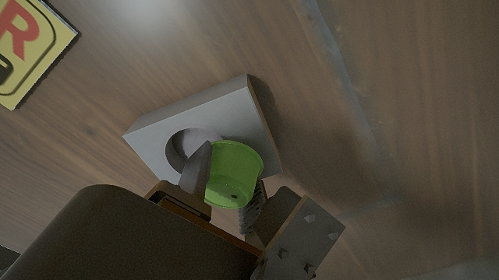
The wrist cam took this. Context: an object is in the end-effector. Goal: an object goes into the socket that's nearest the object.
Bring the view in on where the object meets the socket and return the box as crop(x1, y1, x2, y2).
crop(130, 40, 330, 240)
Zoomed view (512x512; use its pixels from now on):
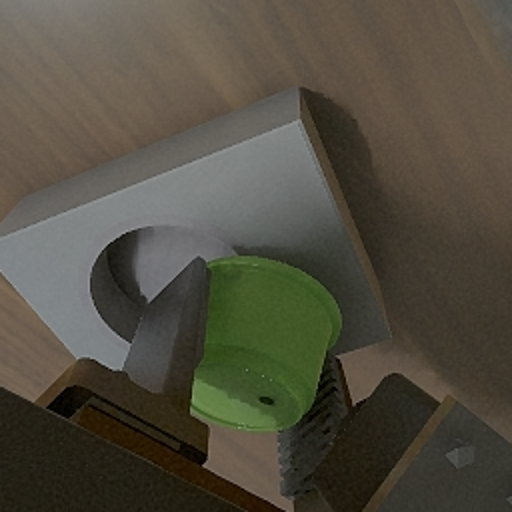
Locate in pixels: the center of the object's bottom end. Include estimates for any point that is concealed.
(261, 310)
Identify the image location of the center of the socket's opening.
(174, 296)
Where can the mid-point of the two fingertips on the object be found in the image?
(248, 336)
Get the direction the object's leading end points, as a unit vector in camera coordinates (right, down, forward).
[0.17, -0.71, 0.68]
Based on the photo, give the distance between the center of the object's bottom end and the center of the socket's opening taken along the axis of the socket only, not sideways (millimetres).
8
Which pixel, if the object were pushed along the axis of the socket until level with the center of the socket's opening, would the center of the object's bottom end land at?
(262, 295)
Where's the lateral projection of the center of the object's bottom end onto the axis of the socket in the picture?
(170, 311)
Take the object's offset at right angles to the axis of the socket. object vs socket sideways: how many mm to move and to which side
28 mm, left
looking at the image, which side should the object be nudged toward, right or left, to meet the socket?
left
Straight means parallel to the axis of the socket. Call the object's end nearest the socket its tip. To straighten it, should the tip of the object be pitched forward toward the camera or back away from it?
The tip should be pitched back away from the camera.
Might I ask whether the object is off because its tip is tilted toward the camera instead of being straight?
Yes
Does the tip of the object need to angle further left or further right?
Further left
